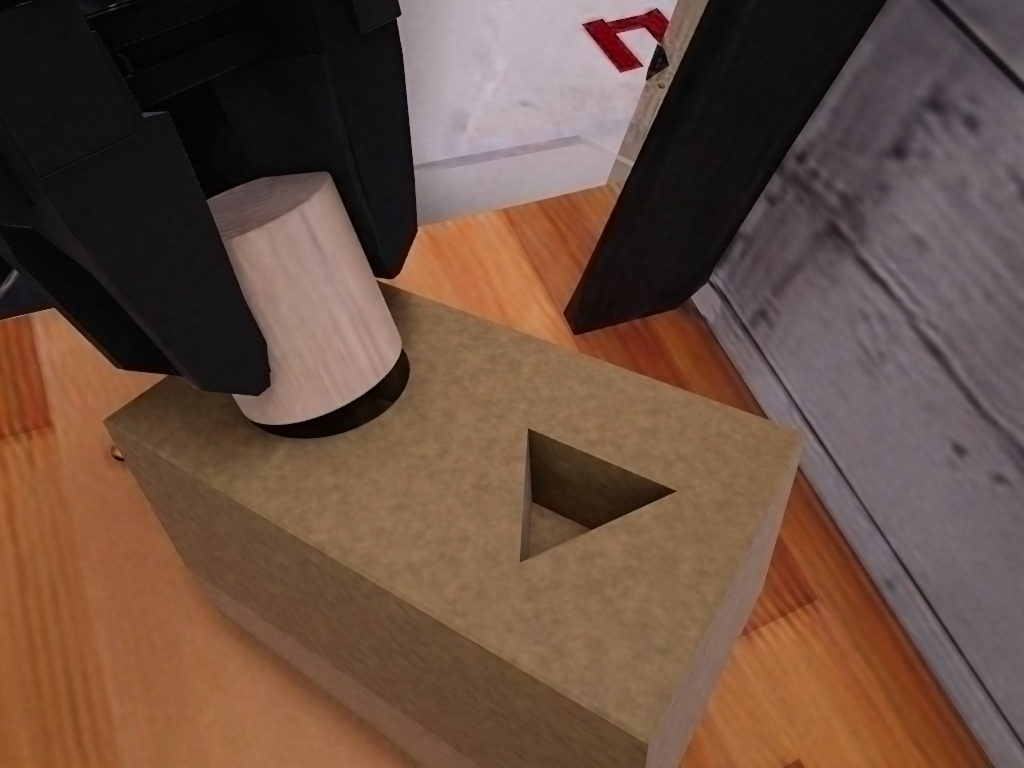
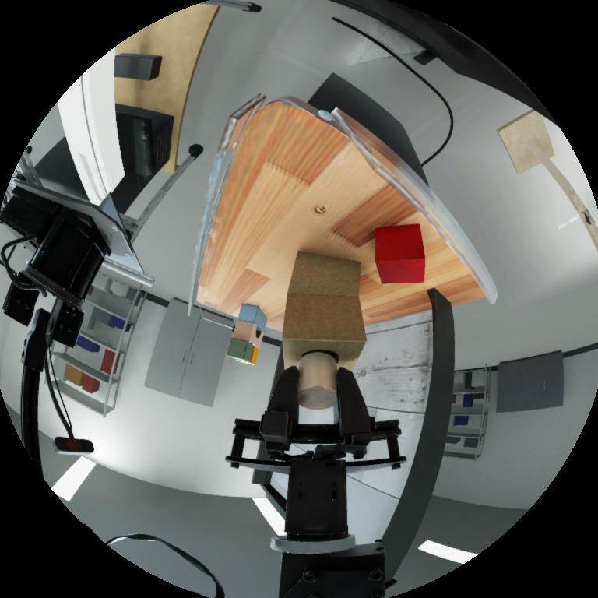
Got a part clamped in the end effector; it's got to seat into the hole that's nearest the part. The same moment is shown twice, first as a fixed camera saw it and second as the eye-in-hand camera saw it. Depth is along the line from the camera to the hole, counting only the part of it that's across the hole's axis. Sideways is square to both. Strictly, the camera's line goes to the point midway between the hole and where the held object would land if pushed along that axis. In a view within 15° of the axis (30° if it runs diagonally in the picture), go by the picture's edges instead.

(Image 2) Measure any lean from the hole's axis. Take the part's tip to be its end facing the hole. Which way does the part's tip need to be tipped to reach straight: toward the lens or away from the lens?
Toward the lens, by 15°.
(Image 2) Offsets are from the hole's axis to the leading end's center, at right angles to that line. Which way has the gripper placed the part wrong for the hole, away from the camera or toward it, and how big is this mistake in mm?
Away from the camera, 2.0 mm.
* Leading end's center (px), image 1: [322, 372]
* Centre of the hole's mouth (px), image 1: [325, 378]
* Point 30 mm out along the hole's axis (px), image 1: [281, 225]
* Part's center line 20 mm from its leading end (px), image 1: [269, 267]
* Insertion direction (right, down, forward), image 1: [0.05, 0.75, 0.66]
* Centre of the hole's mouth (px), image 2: [320, 359]
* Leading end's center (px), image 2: [317, 365]
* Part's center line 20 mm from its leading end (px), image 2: [317, 387]
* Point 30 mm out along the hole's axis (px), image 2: [320, 398]
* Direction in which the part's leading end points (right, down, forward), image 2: [0.06, -0.51, 0.86]
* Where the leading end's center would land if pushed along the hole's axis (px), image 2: [317, 361]
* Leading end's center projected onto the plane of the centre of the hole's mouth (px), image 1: [327, 388]
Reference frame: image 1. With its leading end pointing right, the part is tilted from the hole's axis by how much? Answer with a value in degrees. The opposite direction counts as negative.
+10
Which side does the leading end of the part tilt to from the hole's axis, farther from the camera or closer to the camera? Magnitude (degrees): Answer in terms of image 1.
12° closer
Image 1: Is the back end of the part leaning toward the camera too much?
No
